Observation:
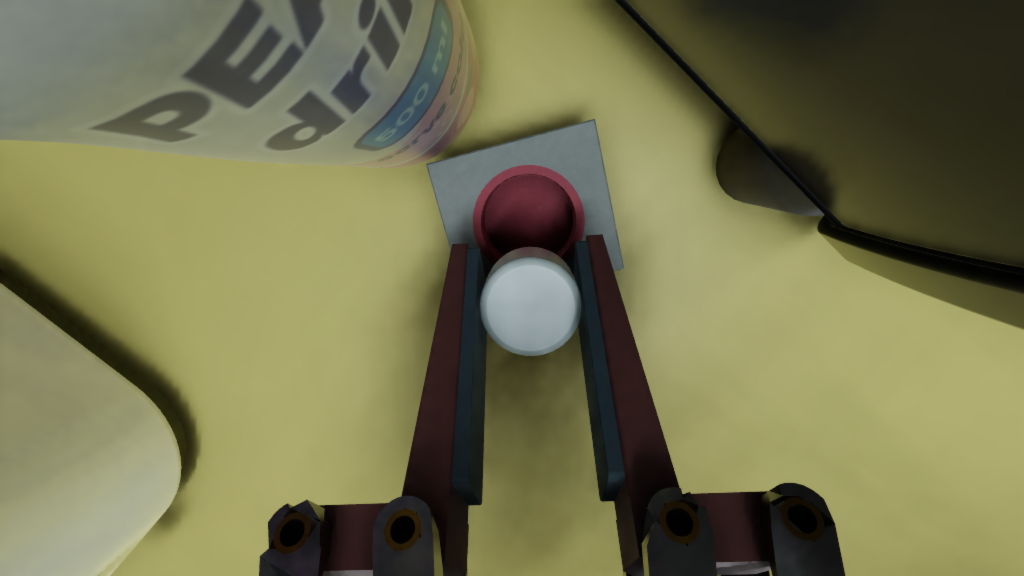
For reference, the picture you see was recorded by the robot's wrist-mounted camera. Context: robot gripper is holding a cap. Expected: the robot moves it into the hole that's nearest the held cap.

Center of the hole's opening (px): (528, 223)
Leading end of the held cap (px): (530, 291)
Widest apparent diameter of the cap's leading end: 90 px
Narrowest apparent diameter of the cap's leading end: 88 px
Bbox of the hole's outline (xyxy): [480, 173, 576, 269]
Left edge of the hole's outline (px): (480, 222)
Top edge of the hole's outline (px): (528, 173)
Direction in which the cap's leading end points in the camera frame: [0.04, -0.20, 0.98]
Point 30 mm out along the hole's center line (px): (526, 233)
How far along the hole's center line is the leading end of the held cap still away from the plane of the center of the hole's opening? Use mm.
Can't tell exactly when looking along the axis: probably 11 to 26 mm. A side view would help.
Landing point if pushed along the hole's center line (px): (531, 278)
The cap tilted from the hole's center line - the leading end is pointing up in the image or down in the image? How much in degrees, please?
Down, 2°
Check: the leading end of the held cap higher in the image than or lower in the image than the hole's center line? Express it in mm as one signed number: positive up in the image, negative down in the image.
-18.4
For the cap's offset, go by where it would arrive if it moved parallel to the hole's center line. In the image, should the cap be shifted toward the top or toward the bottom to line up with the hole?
Toward the top
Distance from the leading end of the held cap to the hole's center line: 18.4 mm
